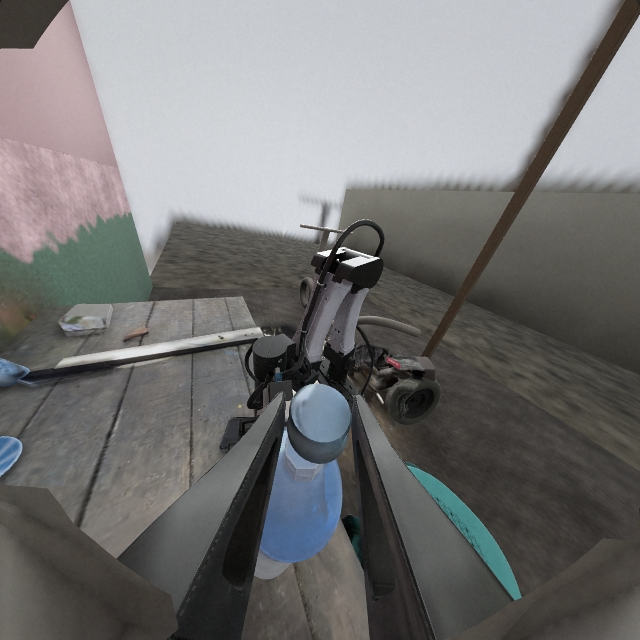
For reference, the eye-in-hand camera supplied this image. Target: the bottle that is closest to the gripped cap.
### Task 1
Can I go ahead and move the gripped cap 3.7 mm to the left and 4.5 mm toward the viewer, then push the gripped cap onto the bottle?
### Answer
Not yet. That move goes the wrong way. Swing the gripped cap's upper end 7.3° away from the viewer, pivoting on its lower end. Move the gripped cap 3.7 mm to the left and 4.5 mm away from the viewer. Then push it straight on.
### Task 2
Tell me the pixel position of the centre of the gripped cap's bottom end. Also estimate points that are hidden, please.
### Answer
[317, 427]
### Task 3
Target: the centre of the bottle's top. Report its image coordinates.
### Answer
[306, 445]
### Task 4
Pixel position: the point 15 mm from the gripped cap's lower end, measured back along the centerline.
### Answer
[321, 414]
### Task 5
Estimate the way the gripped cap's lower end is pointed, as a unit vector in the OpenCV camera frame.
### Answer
[-0.15, 0.79, 0.60]
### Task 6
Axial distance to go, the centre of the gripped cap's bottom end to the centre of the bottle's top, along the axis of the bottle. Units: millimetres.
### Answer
29.7 mm
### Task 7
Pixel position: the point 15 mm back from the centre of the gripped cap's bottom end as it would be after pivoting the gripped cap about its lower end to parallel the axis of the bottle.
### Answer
[322, 410]
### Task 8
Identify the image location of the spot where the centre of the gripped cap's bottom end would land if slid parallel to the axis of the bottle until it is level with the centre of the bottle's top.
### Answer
[310, 454]
